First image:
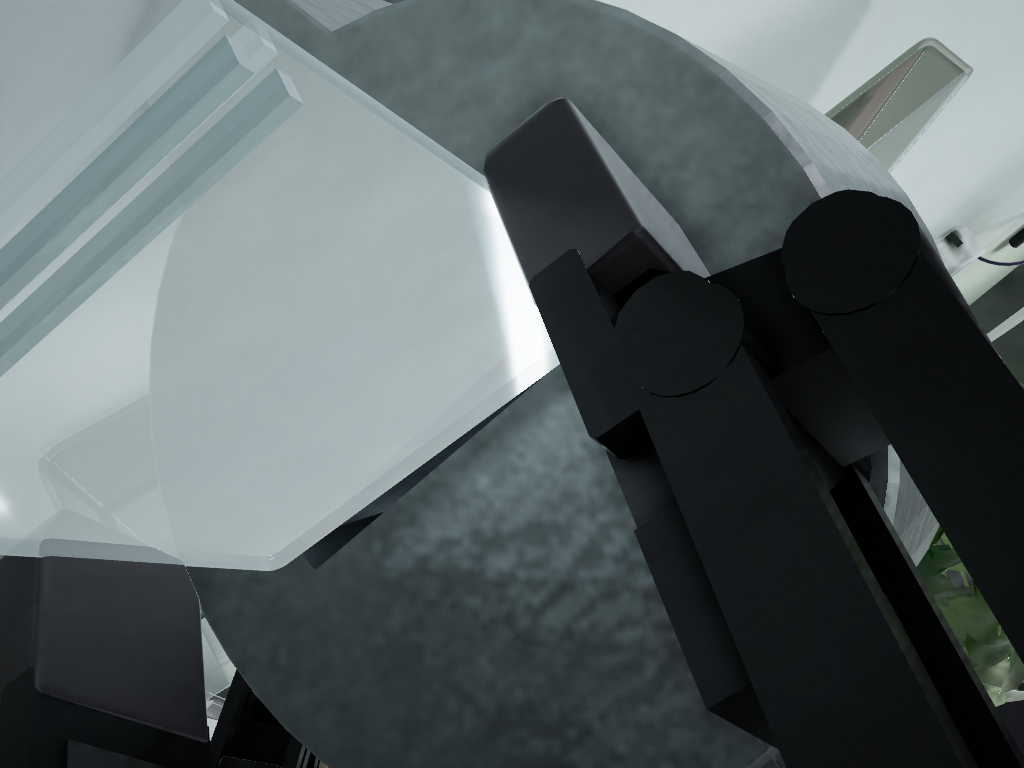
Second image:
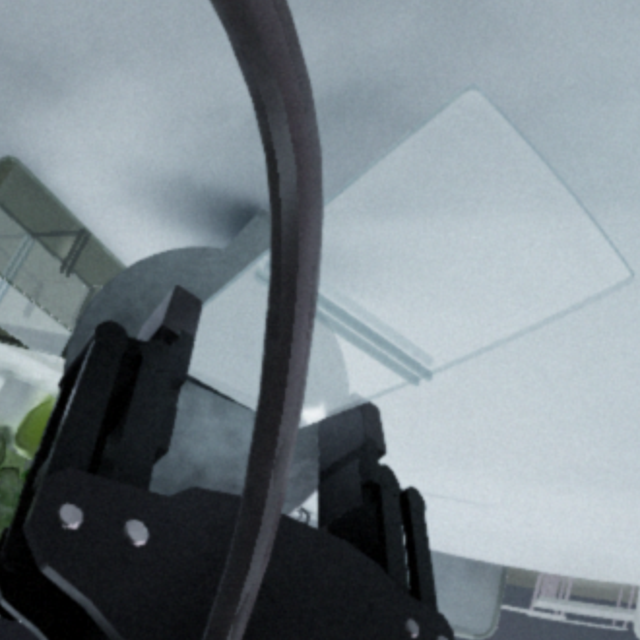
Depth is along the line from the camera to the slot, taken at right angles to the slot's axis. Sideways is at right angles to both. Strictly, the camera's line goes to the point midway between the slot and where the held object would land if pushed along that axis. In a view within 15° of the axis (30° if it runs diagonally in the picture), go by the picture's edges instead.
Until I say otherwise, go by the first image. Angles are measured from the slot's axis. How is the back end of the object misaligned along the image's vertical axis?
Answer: Tilted up
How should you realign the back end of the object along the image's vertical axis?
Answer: Tilt it down
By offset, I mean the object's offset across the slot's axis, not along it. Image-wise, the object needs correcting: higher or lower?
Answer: Higher
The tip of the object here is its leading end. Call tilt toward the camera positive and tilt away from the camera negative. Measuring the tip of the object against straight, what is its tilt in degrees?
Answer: -4°
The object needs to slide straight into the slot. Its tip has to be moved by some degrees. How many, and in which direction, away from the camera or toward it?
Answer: 4 degrees, toward the camera.
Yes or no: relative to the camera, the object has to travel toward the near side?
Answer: No
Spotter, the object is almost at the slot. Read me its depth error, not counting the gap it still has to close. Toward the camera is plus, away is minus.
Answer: +2.4 mm
